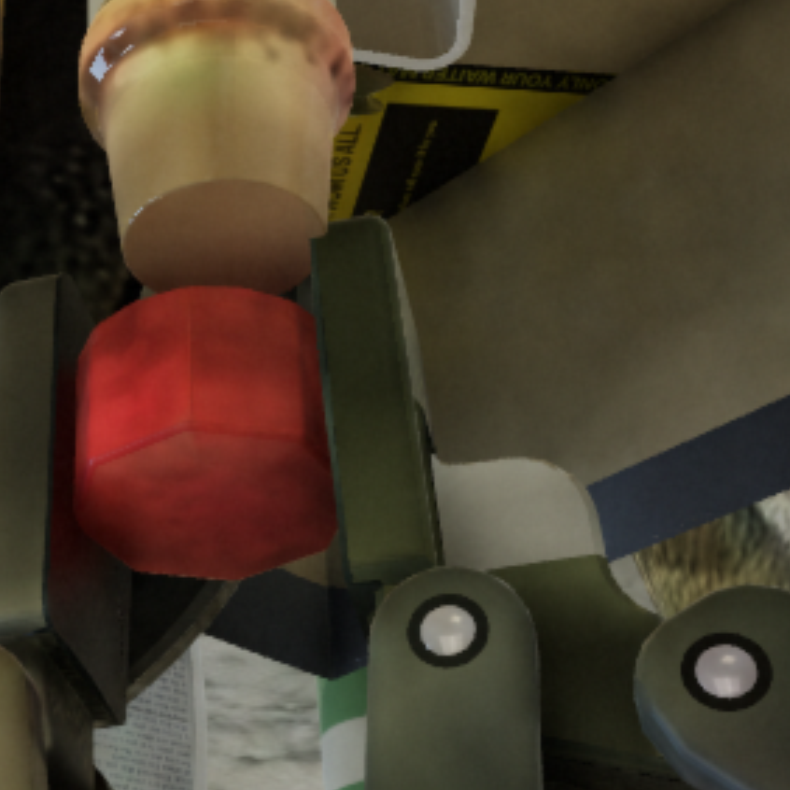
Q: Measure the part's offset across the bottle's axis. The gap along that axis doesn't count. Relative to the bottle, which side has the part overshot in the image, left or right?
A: Left

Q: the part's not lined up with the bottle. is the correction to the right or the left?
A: to the right

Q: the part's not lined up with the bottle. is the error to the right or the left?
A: to the left

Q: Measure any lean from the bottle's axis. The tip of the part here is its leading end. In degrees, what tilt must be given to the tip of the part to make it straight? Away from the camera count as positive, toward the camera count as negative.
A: -3°

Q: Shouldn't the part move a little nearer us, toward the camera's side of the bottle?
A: Yes
